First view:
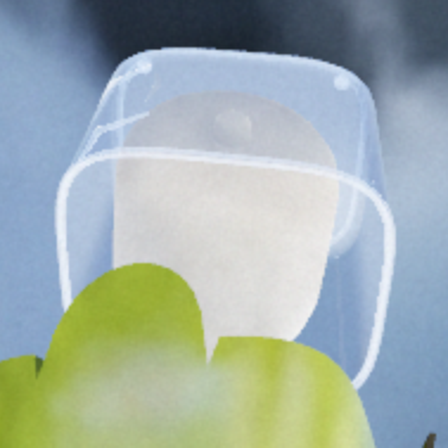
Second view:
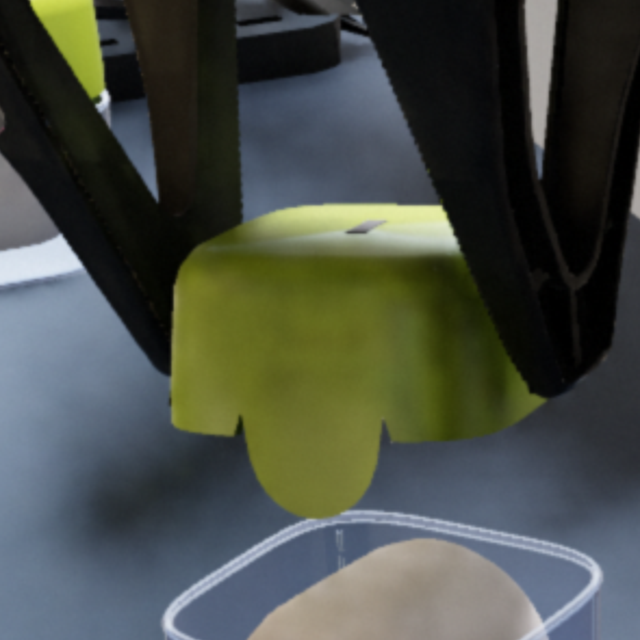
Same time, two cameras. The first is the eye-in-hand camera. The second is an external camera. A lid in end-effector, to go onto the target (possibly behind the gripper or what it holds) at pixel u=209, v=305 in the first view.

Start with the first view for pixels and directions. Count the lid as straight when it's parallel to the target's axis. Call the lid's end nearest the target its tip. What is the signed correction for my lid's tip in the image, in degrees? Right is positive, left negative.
5°

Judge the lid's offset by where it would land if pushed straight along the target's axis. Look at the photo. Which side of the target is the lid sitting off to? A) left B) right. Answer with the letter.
A

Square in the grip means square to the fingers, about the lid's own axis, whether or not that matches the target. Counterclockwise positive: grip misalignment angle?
+15°

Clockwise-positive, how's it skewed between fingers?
-15°

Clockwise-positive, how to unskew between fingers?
+15°

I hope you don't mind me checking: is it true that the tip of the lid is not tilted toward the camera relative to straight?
No

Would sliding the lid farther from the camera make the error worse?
No
